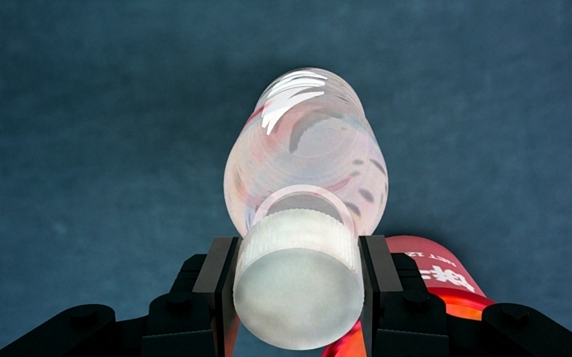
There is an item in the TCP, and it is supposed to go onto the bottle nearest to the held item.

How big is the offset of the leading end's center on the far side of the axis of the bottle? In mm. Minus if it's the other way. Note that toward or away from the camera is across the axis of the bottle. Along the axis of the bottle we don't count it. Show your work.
Leading end at (299, 260), bottle at (302, 234)
Gap along the axis ≈ 28.7 mm
Pushed straight on, it lands at (301, 224)
Its miss has a component of 9.5 px closer to the camera
Scale that way ≈ 3.02 px/mm
Offset = 9.5 / 3.02 = 3.1 mm
Answer: -3.1
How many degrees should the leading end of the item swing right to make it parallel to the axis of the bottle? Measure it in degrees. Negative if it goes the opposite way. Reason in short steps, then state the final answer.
Leading end at (299, 260)
10 mm back along its center line: (298, 283)
If it were straight, that would be at (298, 276)
The difference has a component of 0.8 px right
At about 3.94 px/mm, that's 0.8 / 3.94 = 0.2 mm
Its rear end leans asin(0.2 / 10) = 1° that way, so its leading end points left
Answer: 1
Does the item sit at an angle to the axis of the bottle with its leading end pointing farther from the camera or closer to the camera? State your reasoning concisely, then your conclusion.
If it were straight, the item would be seen about 23° from end-on
It's seen about 34° from end-on
Its rear end leans 34 - 23 = 11° farther from the camera, so its leading end points closer to the camera
Answer: Closer
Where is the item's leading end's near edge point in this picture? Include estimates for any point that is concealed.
(302, 207)
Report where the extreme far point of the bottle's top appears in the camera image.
(300, 281)
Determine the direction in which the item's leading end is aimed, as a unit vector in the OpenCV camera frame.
[0.03, -0.45, 0.89]
